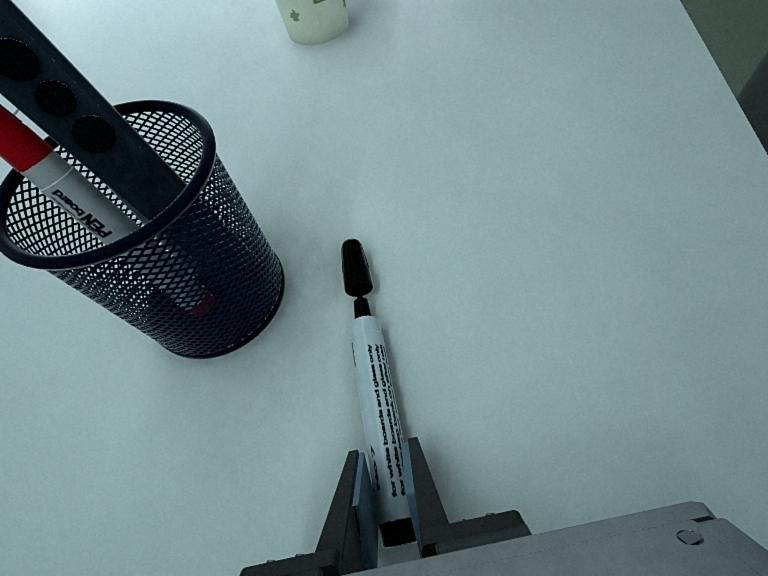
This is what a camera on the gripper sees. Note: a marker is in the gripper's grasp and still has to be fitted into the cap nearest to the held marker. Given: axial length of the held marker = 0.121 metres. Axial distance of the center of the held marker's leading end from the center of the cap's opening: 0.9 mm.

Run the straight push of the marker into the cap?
Yes. It's lined up and straight, so push it straight in.
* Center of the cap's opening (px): (359, 289)
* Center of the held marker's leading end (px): (359, 292)
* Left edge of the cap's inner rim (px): (347, 291)
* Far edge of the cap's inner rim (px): (360, 295)
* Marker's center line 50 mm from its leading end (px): (373, 376)
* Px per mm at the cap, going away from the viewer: 1.0
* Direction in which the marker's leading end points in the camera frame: [-0.17, -0.82, 0.55]
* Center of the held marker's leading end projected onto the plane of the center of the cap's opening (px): (358, 291)
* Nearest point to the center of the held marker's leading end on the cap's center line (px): (359, 290)
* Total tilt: 2°
